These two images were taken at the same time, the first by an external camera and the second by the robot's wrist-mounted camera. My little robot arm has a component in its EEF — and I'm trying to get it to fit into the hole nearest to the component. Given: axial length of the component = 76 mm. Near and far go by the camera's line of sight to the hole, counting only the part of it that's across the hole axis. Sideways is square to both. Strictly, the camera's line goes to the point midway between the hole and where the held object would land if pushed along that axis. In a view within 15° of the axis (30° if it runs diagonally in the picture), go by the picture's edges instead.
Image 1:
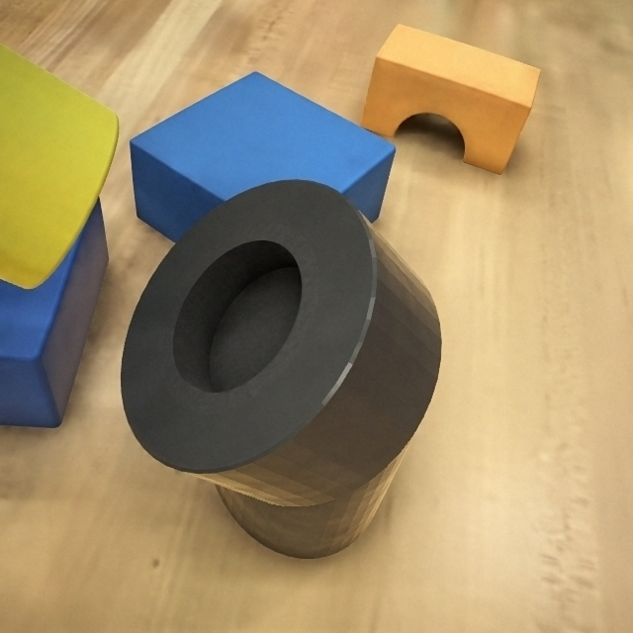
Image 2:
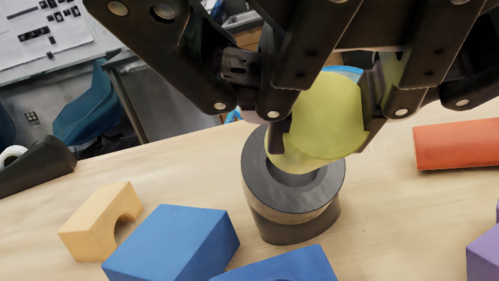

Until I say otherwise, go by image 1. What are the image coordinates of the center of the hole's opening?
(233, 313)
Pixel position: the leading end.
(71, 200)
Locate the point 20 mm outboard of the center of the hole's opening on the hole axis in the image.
(176, 274)
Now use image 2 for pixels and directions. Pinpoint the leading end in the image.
(296, 143)
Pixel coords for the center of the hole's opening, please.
(293, 161)
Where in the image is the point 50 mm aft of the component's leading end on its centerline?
(312, 125)
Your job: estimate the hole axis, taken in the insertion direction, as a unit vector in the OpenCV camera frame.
[-0.01, 0.42, 0.91]
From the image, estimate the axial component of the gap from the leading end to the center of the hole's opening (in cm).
4.5 cm
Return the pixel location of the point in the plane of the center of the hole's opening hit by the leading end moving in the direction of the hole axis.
(287, 169)
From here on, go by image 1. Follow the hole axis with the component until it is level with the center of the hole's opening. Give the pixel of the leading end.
(218, 300)
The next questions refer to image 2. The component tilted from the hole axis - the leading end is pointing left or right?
left
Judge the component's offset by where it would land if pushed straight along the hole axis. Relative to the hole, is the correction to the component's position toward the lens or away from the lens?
Away from the lens
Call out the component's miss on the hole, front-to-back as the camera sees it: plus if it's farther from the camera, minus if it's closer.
-7 mm
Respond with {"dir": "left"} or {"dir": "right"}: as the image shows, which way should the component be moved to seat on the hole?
{"dir": "right"}
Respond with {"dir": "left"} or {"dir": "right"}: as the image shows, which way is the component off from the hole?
{"dir": "left"}
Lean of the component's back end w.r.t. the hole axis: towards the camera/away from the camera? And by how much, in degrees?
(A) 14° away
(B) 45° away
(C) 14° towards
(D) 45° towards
C
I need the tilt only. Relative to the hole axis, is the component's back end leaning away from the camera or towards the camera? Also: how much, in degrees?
towards, 14°
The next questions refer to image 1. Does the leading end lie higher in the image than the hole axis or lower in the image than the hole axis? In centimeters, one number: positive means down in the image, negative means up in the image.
-0.1
